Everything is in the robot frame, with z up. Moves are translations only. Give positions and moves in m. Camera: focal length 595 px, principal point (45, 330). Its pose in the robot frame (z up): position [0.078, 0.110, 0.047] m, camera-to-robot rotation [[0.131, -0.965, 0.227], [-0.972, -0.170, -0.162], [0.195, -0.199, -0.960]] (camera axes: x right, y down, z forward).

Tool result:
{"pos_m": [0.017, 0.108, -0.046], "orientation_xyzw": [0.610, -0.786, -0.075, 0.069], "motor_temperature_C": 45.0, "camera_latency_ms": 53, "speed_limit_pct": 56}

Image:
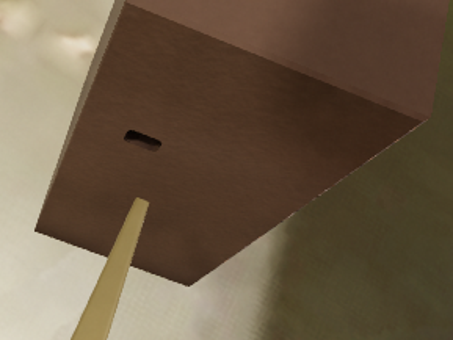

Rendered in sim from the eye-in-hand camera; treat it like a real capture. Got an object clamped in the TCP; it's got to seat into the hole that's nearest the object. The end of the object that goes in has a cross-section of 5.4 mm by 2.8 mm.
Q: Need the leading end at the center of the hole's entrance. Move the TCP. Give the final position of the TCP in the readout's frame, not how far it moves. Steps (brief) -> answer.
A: Now at [0.017, 0.108, -0.046]
Move by [0.010, 0.002, 0.003]
x: 0.017 + 0.010 = 0.027
y: 0.108 + 0.002 = 0.110
z: -0.046 + 0.003 = -0.043
Answer: [0.027, 0.110, -0.043]
